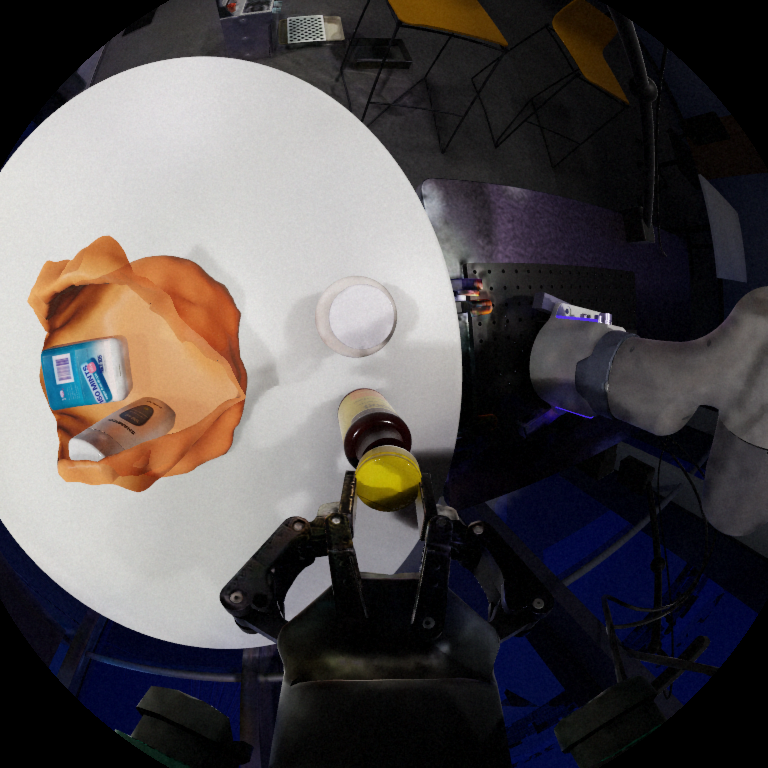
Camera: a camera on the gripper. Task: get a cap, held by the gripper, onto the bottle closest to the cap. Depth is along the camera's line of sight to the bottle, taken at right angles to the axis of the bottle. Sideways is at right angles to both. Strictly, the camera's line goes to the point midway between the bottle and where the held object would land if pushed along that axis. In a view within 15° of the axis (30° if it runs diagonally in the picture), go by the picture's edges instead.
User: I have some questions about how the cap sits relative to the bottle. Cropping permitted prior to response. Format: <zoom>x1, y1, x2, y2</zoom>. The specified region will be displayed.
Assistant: <zoom>350, 400, 450, 500</zoom>
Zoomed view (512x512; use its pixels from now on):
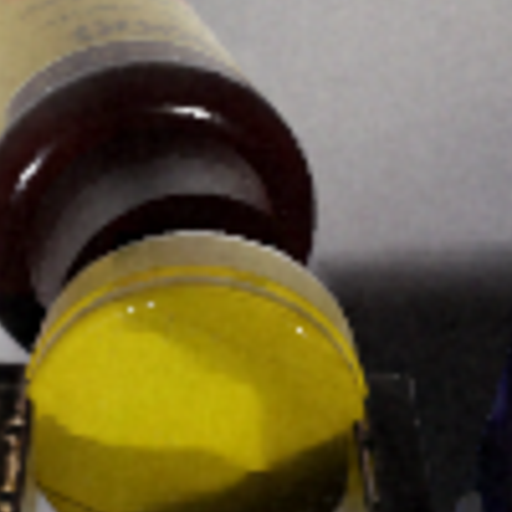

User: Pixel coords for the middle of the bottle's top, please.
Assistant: [184, 311]

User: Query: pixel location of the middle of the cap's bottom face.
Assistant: [195, 378]

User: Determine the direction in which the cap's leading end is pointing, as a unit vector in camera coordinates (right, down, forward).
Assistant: [0.03, -0.23, 0.97]

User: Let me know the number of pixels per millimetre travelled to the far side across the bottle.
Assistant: 6.8

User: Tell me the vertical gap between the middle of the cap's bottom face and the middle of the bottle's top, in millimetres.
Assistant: 7.5

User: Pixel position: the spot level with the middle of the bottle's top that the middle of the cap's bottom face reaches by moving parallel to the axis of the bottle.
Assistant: [182, 349]

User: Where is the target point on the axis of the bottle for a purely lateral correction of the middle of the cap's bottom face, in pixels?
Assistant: [197, 339]

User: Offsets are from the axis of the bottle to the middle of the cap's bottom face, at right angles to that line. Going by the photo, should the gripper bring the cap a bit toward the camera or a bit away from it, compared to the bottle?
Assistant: A bit toward the camera, 5.0 mm.

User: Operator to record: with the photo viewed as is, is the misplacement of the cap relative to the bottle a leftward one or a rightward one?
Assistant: Leftward

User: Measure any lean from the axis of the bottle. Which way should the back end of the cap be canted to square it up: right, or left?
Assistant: It should be canted right.

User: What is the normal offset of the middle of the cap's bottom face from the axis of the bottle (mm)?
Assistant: 5.5
